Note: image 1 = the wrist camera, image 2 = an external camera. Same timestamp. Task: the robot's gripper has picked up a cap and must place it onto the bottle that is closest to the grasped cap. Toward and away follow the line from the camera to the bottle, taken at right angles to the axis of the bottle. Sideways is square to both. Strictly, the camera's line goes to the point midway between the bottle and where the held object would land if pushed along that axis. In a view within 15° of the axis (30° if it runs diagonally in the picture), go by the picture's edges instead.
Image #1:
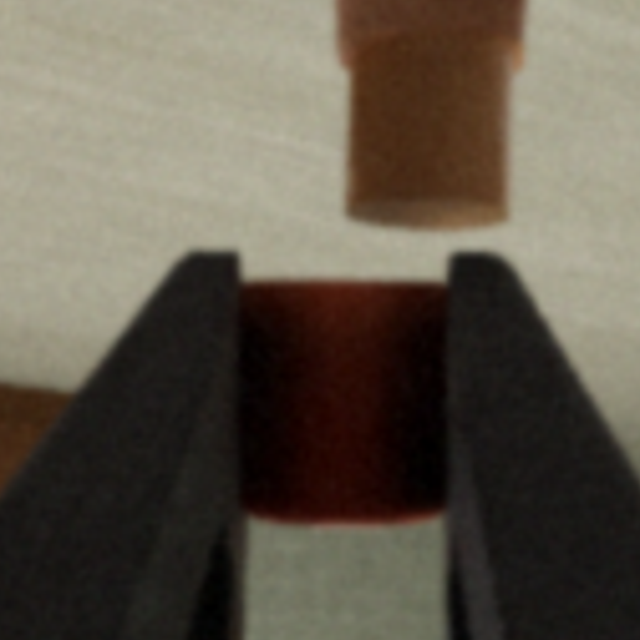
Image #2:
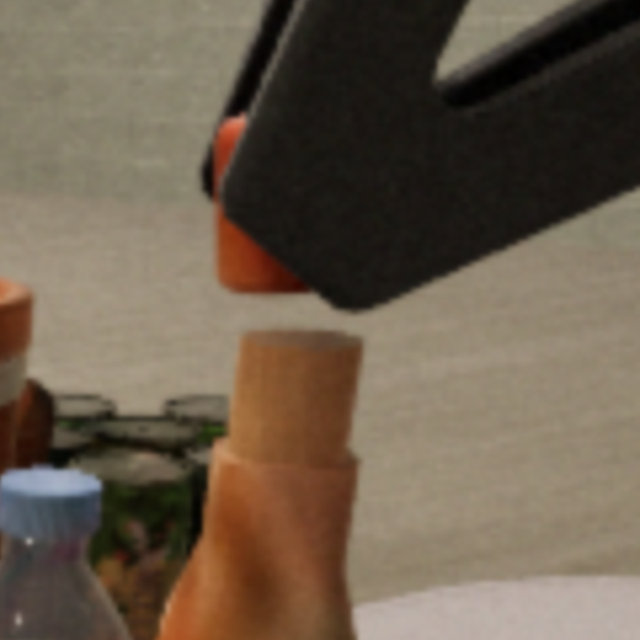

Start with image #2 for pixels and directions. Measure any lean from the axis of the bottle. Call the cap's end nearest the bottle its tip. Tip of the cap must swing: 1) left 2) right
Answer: 1
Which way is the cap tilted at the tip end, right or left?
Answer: Right
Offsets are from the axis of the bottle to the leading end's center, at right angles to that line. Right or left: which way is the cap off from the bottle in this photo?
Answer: It's off to the left.
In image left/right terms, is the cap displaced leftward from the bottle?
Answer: Yes
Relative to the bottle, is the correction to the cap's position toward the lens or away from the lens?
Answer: Toward the lens
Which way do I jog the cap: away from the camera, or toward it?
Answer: toward
